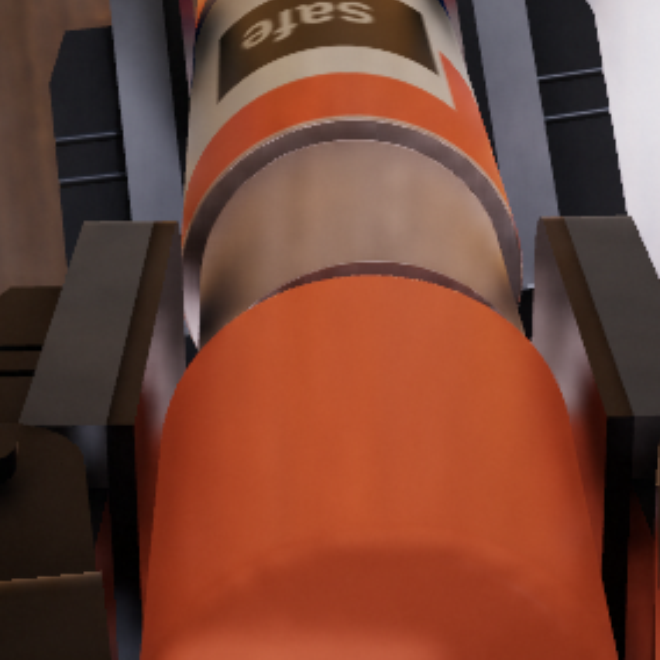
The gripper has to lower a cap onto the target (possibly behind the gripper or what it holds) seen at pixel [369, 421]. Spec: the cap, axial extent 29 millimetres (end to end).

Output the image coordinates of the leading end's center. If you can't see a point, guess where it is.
(367, 456)

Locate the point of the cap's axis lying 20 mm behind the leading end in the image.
(377, 644)

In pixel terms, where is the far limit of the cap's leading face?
(387, 623)

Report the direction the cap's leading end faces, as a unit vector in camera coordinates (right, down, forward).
[-0.07, -0.42, 0.91]

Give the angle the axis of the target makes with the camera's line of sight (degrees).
27.8°

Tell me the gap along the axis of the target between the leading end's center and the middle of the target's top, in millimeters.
6.3 mm

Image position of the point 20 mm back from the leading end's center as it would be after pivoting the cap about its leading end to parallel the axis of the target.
(386, 624)

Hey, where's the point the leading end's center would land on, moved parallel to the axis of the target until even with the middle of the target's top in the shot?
(362, 411)

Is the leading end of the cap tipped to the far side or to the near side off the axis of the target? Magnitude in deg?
near side, 3.7°

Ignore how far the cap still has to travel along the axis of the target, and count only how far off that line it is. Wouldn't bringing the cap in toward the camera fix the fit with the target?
No

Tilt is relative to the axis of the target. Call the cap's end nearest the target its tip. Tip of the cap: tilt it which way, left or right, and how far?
1.9° to the left
